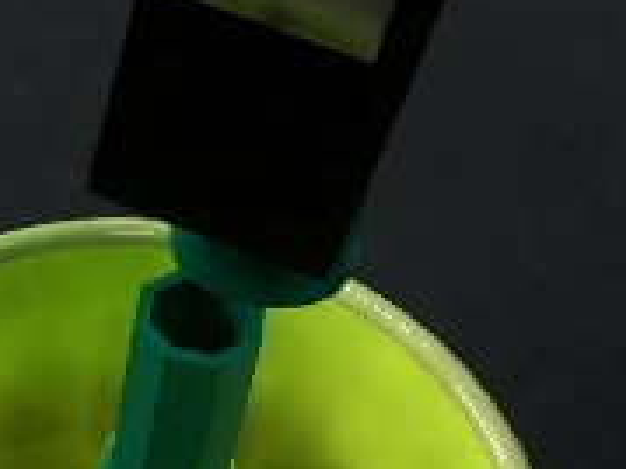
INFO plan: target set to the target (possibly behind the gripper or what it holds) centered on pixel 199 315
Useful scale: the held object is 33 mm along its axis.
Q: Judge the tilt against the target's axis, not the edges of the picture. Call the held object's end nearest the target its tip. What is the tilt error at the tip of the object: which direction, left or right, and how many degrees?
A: Right, 4°
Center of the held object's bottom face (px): (263, 247)
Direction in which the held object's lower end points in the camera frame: [-0.03, 0.78, 0.62]
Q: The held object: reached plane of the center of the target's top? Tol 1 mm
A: No
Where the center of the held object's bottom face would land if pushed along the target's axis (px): (246, 319)
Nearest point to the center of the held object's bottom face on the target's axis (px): (214, 243)
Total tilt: 5°
